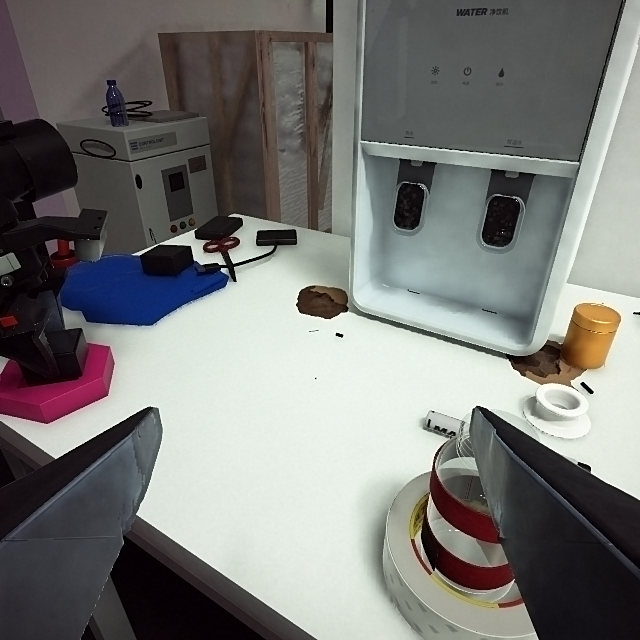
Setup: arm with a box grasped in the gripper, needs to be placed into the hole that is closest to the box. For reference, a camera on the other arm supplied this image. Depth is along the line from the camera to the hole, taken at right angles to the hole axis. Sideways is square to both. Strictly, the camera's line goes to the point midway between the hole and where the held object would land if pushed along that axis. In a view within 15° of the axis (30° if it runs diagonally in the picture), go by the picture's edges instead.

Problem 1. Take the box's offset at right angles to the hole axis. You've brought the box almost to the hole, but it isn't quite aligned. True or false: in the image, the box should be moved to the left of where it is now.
True

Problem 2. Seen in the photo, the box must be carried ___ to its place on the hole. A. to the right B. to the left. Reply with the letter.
B
